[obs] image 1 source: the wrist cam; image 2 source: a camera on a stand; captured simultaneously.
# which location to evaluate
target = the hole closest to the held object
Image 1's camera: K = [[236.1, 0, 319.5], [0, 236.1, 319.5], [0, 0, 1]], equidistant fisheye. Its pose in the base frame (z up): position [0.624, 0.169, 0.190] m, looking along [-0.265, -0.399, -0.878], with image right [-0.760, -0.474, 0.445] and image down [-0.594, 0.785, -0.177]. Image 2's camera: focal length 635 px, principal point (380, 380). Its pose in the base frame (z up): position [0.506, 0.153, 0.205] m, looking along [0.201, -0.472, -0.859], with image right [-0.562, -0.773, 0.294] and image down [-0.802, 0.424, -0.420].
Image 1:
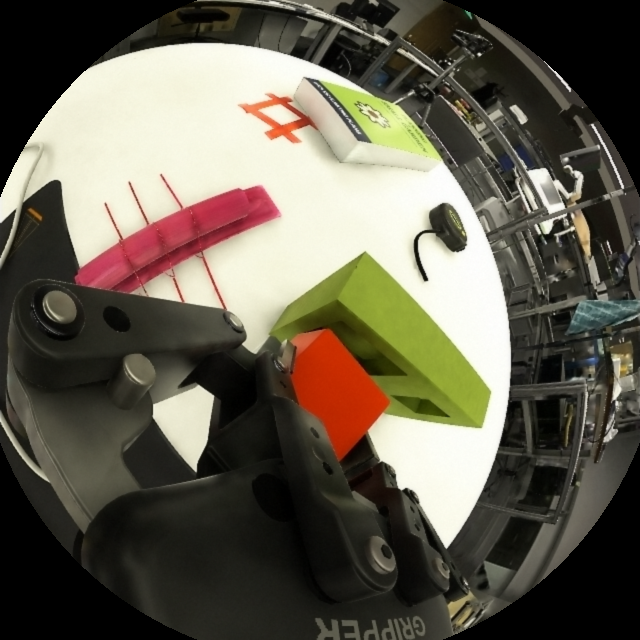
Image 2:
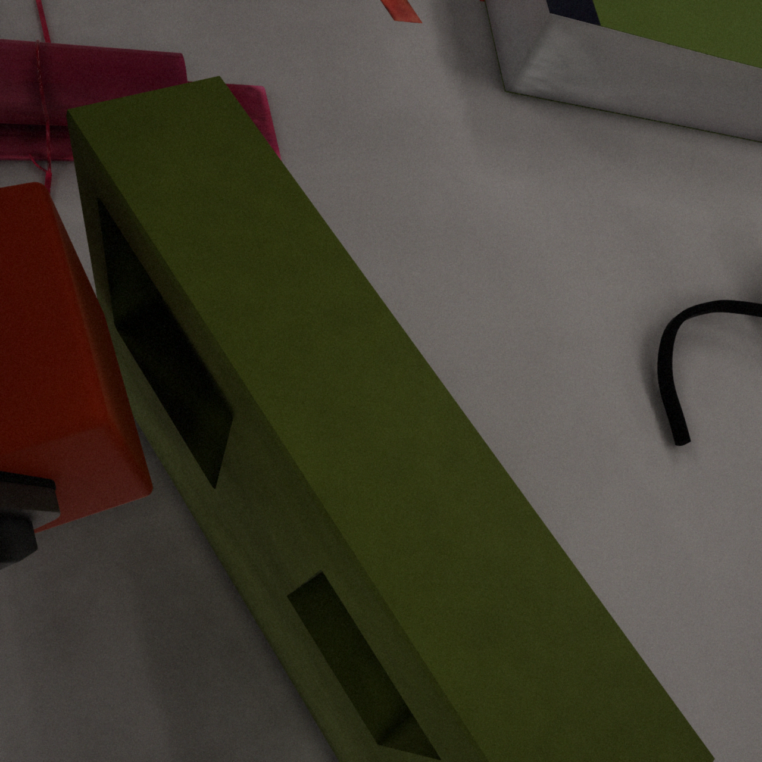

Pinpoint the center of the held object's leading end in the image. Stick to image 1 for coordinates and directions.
(340, 364)
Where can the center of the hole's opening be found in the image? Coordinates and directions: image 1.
(350, 353)
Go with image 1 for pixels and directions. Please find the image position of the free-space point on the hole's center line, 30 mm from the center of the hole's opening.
(326, 399)
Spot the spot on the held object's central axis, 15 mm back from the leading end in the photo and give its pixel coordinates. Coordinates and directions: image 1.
(321, 384)
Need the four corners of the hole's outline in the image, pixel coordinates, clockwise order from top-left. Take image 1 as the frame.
(299, 334), (341, 320), (409, 375), (355, 375)
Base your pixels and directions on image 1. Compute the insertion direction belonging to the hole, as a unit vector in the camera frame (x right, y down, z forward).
[0.47, -0.78, 0.40]
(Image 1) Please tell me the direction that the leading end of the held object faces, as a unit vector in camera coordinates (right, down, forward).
[0.69, -0.65, 0.33]
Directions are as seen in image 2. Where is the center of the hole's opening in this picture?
(162, 360)
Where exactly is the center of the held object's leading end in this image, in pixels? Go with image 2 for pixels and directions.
(105, 353)
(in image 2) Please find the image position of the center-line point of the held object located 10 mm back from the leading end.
(53, 366)
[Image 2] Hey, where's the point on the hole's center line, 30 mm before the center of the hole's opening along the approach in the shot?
(17, 423)
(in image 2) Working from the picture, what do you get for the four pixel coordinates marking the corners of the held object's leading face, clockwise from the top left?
(43, 175), (104, 312), (156, 495), (108, 419)
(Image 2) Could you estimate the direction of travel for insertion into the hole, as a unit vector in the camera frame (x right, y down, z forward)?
[0.77, -0.42, 0.47]
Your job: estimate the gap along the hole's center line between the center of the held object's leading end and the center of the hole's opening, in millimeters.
10.0
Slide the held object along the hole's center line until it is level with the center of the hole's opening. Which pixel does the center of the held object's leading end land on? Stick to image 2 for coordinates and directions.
(152, 334)
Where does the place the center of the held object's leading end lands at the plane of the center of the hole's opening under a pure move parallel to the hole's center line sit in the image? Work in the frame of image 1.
(348, 349)
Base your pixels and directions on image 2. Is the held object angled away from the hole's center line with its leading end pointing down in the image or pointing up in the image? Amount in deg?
8° down
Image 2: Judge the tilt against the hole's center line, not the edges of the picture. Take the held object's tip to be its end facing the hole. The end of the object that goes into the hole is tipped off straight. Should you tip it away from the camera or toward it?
away
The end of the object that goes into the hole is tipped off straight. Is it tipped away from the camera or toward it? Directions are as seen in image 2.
toward
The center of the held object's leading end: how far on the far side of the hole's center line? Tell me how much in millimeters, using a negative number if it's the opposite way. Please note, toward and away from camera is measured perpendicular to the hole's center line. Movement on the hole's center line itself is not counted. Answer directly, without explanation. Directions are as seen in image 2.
-1.9
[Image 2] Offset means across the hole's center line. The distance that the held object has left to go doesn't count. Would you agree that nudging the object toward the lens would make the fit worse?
Yes
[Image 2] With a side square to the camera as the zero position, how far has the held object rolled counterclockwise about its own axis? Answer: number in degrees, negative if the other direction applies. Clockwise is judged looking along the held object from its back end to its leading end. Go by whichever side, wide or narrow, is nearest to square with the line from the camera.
28
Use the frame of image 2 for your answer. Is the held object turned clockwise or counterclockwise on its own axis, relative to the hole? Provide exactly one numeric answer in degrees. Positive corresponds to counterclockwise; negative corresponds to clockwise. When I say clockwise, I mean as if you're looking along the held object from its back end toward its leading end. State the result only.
2
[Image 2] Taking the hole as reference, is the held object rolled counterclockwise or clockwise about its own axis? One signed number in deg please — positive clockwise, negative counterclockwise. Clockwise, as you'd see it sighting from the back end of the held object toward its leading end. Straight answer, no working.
-2
